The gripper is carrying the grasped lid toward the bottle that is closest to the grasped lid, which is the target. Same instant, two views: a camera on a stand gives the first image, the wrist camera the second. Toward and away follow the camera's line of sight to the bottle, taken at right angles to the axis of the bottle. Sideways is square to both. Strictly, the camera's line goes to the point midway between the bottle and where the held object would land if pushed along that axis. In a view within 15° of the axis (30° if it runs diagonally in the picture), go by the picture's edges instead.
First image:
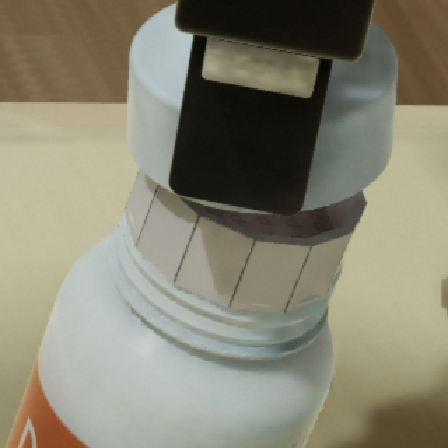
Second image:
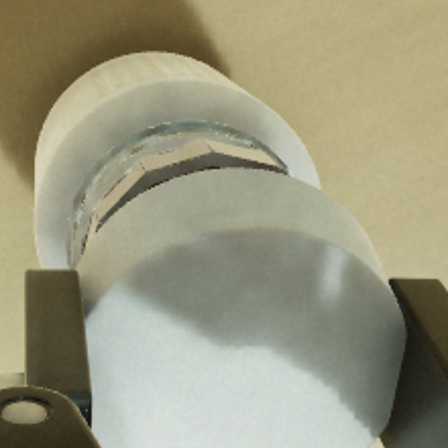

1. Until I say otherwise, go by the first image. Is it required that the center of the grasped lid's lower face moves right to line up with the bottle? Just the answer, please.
Yes

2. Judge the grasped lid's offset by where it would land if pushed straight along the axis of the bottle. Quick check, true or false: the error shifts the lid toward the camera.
True

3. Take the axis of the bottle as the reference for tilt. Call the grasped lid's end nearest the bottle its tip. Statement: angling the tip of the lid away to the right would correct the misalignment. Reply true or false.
false

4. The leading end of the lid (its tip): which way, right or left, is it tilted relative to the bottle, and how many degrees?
Right, 15°
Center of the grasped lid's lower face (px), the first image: (259, 139)
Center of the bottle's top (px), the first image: (258, 172)
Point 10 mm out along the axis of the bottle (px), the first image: (276, 126)
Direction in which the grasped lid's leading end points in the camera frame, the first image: [-0.01, 0.83, 0.55]
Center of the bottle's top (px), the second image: (214, 282)
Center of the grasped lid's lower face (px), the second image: (224, 308)
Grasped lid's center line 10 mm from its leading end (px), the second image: (233, 348)
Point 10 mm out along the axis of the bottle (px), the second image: (224, 301)
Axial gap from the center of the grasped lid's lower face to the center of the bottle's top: 7 mm
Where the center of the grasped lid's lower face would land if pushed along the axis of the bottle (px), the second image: (217, 295)
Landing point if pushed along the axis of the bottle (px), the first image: (247, 171)
